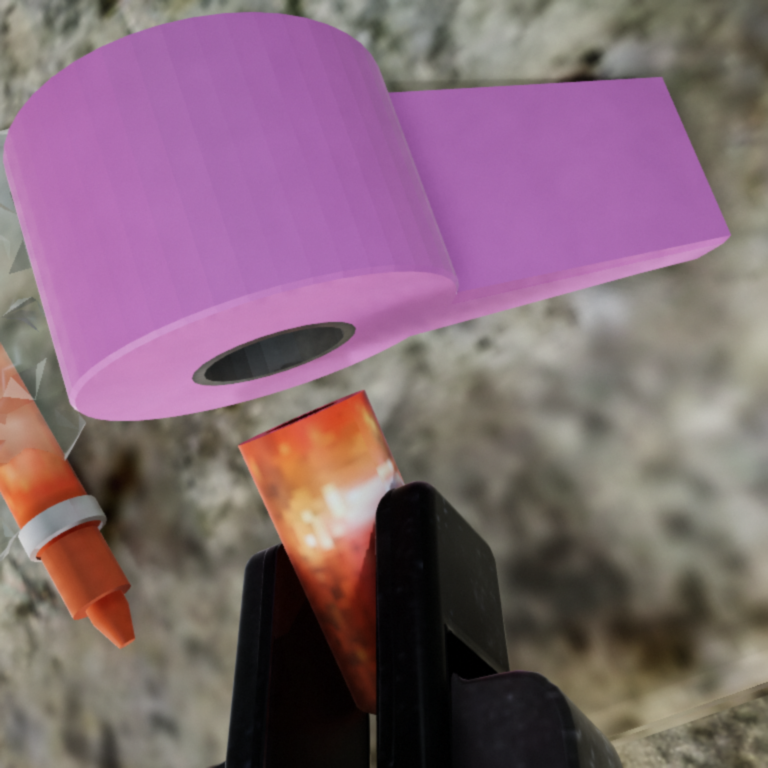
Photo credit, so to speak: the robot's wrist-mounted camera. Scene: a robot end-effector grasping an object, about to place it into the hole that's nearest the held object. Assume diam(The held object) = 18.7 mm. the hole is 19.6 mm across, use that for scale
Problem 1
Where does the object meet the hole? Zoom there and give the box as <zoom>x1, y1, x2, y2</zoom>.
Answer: <zoom>20, 210, 470, 660</zoom>
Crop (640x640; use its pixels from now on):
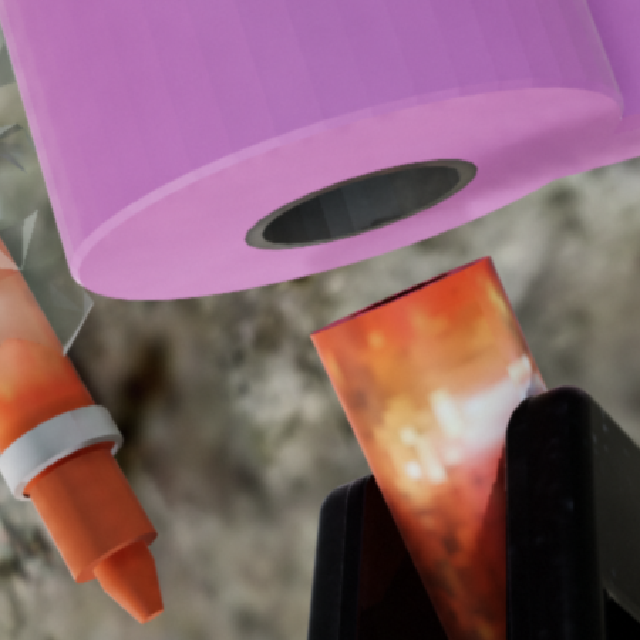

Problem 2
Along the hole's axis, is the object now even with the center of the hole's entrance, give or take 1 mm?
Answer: no

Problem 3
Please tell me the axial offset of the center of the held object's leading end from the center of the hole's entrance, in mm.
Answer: 8.9 mm

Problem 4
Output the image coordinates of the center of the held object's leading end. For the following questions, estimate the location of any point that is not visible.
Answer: (400, 294)

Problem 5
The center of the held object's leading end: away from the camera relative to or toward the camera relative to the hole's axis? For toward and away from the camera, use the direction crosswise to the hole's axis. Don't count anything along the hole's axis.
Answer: away

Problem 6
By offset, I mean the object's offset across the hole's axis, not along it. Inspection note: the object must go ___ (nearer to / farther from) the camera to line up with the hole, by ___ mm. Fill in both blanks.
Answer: Nearer to, 1.8 mm

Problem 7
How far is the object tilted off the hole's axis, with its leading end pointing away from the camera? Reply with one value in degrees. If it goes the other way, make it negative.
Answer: -10.2

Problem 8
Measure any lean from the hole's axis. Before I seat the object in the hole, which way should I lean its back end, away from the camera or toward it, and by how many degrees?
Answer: Toward the camera, by 10.2 degrees.

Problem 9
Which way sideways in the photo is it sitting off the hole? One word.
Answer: right

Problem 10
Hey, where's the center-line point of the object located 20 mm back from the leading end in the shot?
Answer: (484, 483)

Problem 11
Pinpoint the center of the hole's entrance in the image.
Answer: (363, 206)

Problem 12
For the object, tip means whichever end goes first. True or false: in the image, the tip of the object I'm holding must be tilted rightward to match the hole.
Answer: True

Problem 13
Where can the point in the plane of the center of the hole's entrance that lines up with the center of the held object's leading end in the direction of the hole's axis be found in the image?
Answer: (372, 208)
